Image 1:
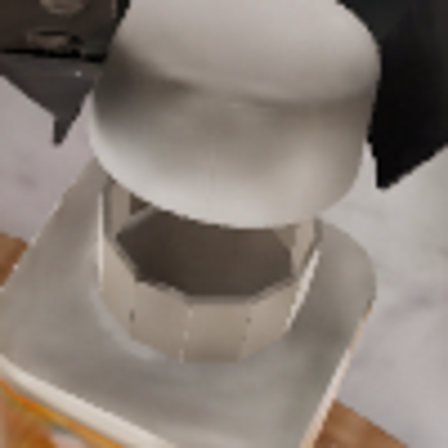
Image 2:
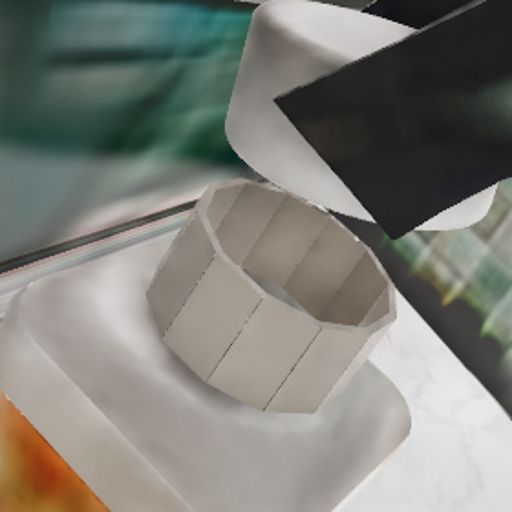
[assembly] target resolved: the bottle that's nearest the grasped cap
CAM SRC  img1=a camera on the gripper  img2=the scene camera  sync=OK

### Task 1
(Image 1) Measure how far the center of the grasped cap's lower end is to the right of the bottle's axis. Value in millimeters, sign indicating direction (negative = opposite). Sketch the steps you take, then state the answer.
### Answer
Bottom at [223, 145], bottle at [212, 213]
Gap along the axis ≈ 17.0 mm
Pushed straight on, it lands at [211, 212]
Its miss has a component of 0.5 px to the left
Scale that way ≈ 6.12 px/mm
Offset = 0.5 / 6.12 = 0.1 mm
=> -0.1
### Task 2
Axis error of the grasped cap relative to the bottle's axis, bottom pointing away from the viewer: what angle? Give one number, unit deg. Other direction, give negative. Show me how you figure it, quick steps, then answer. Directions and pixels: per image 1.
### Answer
Bottom at [223, 145]
20 mm back along its center line: [244, 32]
If it were straight, that would be at [239, 53]
The difference has a component of 25.0 px away from the viewer
At about 4.85 px/mm, that's 25.0 / 4.85 = 5.2 mm
Its back end leans asin(5.2 / 20) = 15° that way, so its bottom points toward the viewer
=> -15
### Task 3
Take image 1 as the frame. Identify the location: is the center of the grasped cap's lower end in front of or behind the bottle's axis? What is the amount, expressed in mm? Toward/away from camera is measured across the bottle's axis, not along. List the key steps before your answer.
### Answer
Image 1: bottom at [223, 145], bottle at [212, 213]
Image 2: bottom at [356, 168], bottle at [302, 251]
Let g be the gap along the axis, d the offset away from image 1's camera, and s the offset to the right in image 1
s ≈ -0.1 mm
In image 1 it looks 10.7 mm out along the axis: 0.62 g + 0.79 d = 10.7
In image 2 it looks 15.2 mm out along the axis: 0.89 g + 0.01 d + 0.45 s = 15.2
Solving: g = 17.1 mm, d = 0.1 mm
=> behind, 0.1 mm
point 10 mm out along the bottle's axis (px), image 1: [219, 174]
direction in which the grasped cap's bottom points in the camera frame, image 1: [-0.05, 0.69, 0.72]
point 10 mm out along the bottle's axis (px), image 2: [334, 203]
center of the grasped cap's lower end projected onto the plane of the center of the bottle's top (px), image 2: [301, 250]
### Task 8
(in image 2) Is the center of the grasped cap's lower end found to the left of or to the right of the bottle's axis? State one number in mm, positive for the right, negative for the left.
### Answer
-0.2
